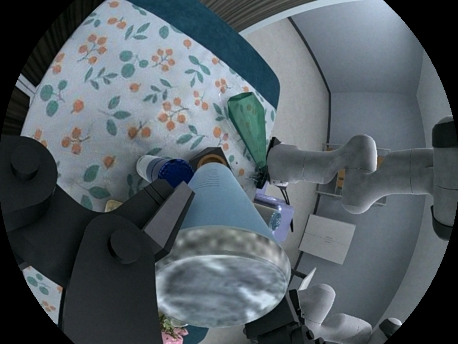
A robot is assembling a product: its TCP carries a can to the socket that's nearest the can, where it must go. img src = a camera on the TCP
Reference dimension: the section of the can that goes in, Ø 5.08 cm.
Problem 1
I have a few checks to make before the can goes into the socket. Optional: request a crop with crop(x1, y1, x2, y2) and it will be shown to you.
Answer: crop(110, 120, 330, 340)
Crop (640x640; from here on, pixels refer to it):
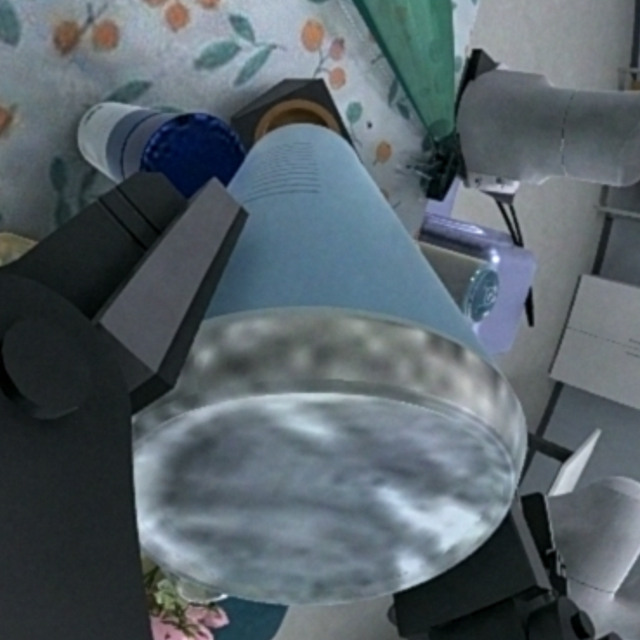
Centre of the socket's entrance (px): (298, 144)
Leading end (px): (302, 185)
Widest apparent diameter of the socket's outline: 72 px
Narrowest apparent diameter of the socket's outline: 71 px
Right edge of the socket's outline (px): (333, 143)
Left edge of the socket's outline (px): (262, 144)
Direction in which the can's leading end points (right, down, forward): [-0.10, -0.19, 0.98]
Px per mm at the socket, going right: 1.4
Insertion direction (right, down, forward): [-0.11, -0.12, 0.99]

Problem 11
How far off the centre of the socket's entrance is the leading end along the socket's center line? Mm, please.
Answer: Unclear when looking along the axis: roughly 123 to 158 mm. A look from the side would help.
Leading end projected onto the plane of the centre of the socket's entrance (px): (298, 144)
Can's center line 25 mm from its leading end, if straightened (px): (303, 199)

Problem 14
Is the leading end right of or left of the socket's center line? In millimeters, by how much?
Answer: 0.4 mm right

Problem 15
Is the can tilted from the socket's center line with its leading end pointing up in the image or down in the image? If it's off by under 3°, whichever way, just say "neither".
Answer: Up

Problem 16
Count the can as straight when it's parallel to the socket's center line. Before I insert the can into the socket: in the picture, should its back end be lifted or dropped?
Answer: Lifted
